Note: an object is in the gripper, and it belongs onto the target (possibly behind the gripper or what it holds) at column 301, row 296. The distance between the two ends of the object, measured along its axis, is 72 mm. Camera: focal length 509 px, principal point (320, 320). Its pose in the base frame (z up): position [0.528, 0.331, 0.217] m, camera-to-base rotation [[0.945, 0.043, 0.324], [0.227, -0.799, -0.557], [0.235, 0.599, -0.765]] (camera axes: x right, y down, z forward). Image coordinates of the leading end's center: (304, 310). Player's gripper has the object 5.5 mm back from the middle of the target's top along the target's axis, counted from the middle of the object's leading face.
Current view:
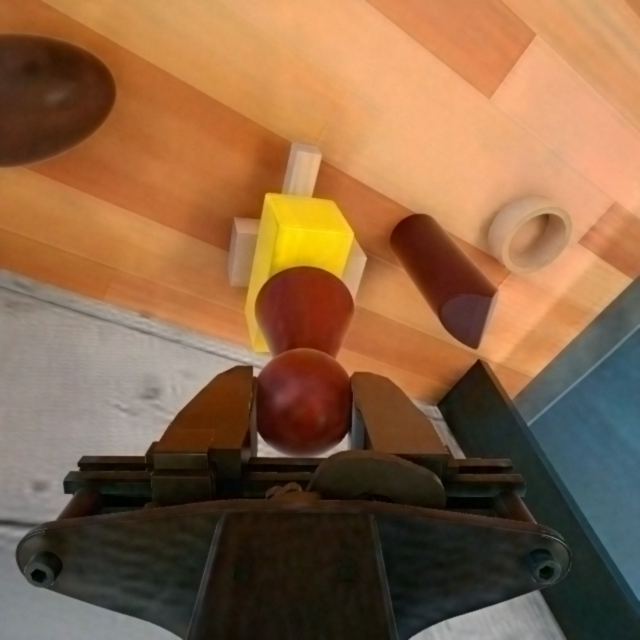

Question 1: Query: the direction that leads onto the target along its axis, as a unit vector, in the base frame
[0.00, 0.00, -1.00]
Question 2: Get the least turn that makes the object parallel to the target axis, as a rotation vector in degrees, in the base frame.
[5, 14, 0]
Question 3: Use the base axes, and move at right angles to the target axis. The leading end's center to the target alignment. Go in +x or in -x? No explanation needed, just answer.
-x
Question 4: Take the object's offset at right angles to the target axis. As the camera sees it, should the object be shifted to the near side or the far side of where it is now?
the near side
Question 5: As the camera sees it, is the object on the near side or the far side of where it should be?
the far side
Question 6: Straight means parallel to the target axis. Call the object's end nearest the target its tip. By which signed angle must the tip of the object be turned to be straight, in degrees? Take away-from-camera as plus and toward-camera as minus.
-11°
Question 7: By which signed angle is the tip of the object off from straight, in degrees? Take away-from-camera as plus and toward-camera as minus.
+11°
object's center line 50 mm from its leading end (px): (303, 390)
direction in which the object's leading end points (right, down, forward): [-0.02, -0.51, 0.86]
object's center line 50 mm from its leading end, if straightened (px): (338, 403)
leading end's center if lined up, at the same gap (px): (304, 304)
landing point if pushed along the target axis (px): (301, 302)
